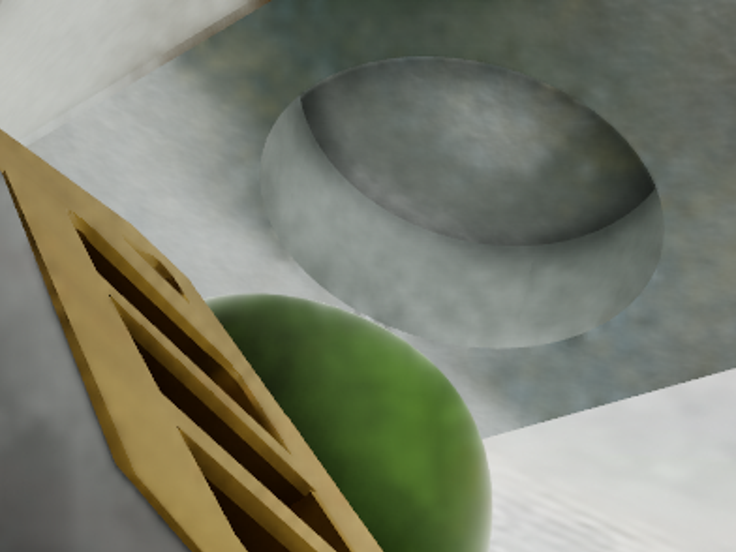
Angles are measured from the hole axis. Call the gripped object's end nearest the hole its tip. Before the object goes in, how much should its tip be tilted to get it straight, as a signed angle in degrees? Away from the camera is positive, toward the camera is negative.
-5°

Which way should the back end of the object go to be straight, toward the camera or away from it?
Away from the camera, by 5°.

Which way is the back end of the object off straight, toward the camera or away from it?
Toward the camera, by 5°.

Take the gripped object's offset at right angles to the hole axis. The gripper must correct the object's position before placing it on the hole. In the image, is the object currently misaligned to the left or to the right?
To the left

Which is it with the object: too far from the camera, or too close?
Too close to the camera, 1 mm.

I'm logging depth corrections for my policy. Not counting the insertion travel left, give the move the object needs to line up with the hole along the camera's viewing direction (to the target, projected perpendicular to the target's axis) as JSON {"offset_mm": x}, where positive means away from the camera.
{"offset_mm": 1}

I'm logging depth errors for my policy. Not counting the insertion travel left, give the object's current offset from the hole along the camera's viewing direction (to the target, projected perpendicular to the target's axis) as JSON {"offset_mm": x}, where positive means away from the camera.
{"offset_mm": -1}
